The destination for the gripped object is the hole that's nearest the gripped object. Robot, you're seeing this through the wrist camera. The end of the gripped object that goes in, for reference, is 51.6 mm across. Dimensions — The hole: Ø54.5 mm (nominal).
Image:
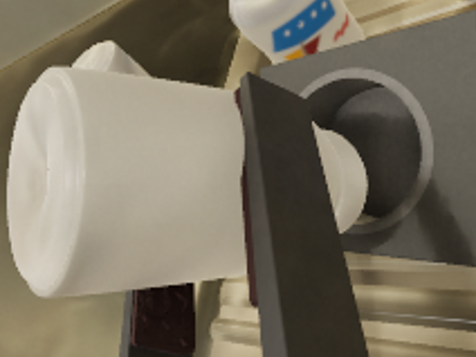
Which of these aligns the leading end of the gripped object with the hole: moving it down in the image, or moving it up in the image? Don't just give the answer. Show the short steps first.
Leading end at [321, 182], hole at [345, 150]
Gap along the axis ≈ 16.9 mm
Pushed straight in, it lands at [347, 181]
Its miss has a component of 31.9 px down in the image
Scale that way ≈ 2.68 px/mm
Offset = 31.9 / 2.68 = 11.9 mm
=> Up
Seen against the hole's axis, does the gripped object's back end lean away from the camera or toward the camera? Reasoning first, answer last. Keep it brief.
If it were straight, the gripped object would be seen about 33° from end-on
It's seen about 39° from end-on
Its back end leans 39 - 33 = 6° away from the camera, so its leading end points toward the camera
=> Away
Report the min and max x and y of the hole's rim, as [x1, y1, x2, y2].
[285, 78, 421, 223]
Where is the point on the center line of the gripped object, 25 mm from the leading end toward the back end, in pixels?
[269, 181]
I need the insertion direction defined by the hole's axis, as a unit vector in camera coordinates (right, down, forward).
[0.79, 0.07, 0.61]
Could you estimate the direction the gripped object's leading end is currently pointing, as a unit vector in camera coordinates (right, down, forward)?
[0.84, 0.08, 0.54]
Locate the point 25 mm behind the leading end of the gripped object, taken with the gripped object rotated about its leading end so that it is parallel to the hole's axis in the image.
[275, 183]
